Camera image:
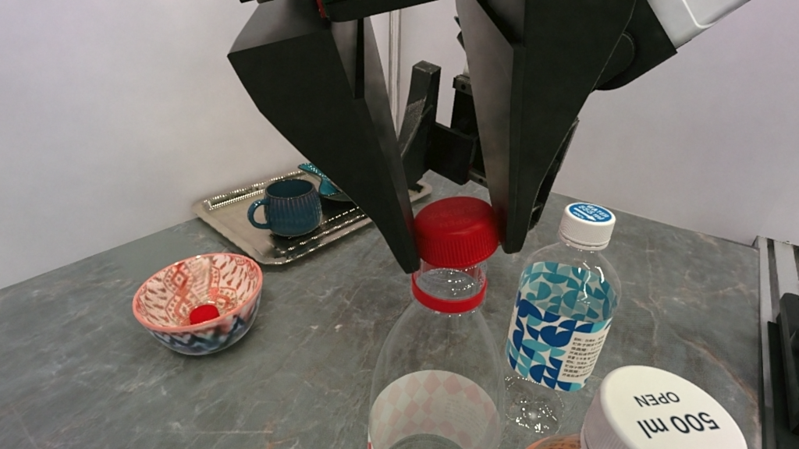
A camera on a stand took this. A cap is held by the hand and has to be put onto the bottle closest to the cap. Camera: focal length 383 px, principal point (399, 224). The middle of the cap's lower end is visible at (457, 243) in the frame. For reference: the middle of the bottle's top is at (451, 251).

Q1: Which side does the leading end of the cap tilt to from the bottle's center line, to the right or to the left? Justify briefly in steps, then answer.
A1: Leading end at (457, 243)
10 mm back along its center line: (453, 219)
If it were straight, that would be at (460, 219)
The difference has a component of 6.5 px to the left
At about 2.96 px/mm, that's 6.5 / 2.96 = 2.2 mm
Its back end leans asin(2.2 / 10) = 13° that way, so its leading end points to the right
Answer: right

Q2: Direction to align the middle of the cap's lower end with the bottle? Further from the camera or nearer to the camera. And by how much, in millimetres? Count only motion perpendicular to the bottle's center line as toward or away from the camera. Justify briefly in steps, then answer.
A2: Leading end at (457, 243), bottle at (451, 251)
Gap along the axis ≈ 4.1 mm
Pushed straight on, it lands at (456, 253)
Its miss has a component of 1.9 px nearer to the camera
Scale that way ≈ 1.53 px/mm
Offset = 1.9 / 1.53 = 1.2 mm
Answer: further, 1.2 mm

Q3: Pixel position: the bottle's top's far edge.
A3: (453, 233)

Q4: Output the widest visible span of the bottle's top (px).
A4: 67 px

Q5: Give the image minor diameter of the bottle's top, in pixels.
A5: 37 px

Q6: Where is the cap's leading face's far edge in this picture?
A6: (459, 223)

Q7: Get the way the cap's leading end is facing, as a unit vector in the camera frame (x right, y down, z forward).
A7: [0.20, 0.85, 0.48]

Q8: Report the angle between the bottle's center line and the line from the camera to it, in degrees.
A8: 57°

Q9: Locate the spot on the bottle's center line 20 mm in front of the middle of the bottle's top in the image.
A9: (456, 201)

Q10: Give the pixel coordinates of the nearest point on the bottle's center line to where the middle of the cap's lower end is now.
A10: (452, 241)
